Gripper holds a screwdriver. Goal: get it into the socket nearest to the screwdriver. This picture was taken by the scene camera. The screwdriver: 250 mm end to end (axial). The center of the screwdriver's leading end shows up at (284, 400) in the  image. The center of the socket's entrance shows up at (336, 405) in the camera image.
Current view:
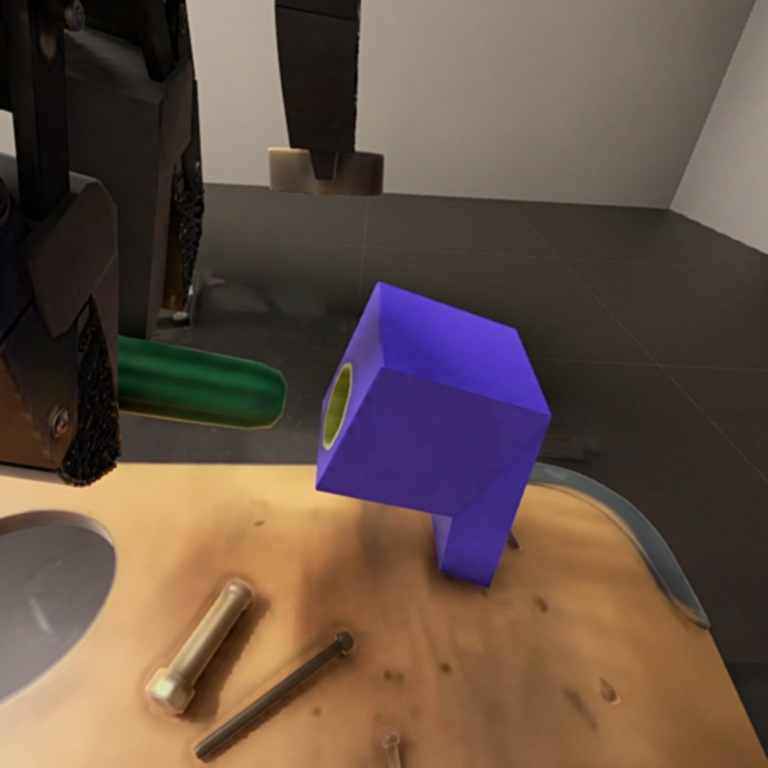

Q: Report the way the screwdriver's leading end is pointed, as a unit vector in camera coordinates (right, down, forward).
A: [0.97, 0.17, 0.19]
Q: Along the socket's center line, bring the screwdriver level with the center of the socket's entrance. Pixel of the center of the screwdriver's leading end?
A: (330, 412)
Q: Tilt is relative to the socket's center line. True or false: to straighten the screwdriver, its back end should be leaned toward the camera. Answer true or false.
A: true
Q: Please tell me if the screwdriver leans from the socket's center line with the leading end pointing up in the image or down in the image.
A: up
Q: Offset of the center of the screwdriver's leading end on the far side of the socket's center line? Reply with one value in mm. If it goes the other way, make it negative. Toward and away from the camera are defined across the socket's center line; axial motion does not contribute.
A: +7.0
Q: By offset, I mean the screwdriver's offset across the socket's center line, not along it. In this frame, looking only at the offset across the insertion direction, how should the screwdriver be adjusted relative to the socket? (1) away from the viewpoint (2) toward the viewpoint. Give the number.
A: 2
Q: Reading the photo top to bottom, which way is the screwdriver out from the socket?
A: Toward the bottom
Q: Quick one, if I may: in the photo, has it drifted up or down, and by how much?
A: Down, 2.8 mm
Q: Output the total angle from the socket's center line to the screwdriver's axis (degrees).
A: 8
